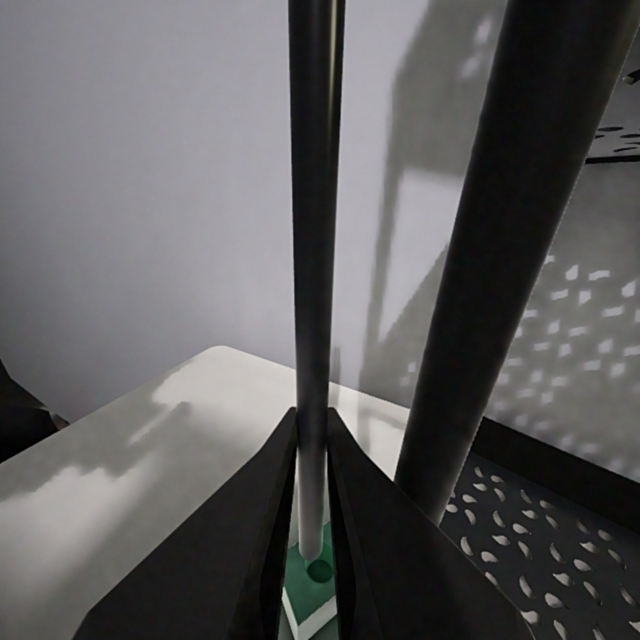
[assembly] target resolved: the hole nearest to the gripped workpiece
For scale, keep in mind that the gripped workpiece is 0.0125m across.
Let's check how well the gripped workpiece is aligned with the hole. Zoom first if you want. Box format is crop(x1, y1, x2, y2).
crop(250, 470, 400, 620)
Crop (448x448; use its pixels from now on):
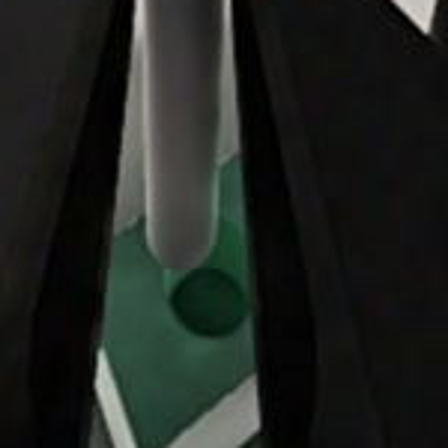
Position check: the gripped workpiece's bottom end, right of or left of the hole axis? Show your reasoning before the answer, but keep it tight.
Bottom at x=181, y=229, hole at x=211, y=274
Gap along the axis ≈ 19.9 mm
Pushed straight in, it lands at x=180, y=284
Its miss has a component of 30.6 px left
Scale that way ≈ 5.15 px/mm
Offset = 30.6 / 5.15 = 5.9 mm
Answer: Left
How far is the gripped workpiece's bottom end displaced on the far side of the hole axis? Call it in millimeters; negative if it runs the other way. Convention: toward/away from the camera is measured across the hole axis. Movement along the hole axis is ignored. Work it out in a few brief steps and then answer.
Bottom at x=181, y=229, hole at x=211, y=274
Gap along the axis ≈ 19.9 mm
Pushed straight in, it lands at x=180, y=284
Its miss has a component of 12.7 px closer to the camera
Scale that way ≈ 6.72 px/mm
Offset = 12.7 / 6.72 = 1.9 mm
Answer: -1.9
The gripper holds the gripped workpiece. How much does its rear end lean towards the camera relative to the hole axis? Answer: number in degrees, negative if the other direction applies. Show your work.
If it were straight, the gripped workpiece would be seen about 23° from end-on
It's seen about 25° from end-on
Its rear end leans 25 - 23 = 2° farther from the camera, so its bottom points closer to the camera
Answer: -2
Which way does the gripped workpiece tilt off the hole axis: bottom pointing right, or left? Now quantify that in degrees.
Right, 1°
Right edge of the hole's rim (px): x=258, y=277
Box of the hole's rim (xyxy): [164, 216, 257, 338]
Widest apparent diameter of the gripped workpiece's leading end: 85 px
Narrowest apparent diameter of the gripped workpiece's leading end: 69 px
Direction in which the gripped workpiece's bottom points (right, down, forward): [-0.02, 0.92, 0.39]
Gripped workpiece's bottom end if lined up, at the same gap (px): x=214, y=219
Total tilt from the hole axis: 2°
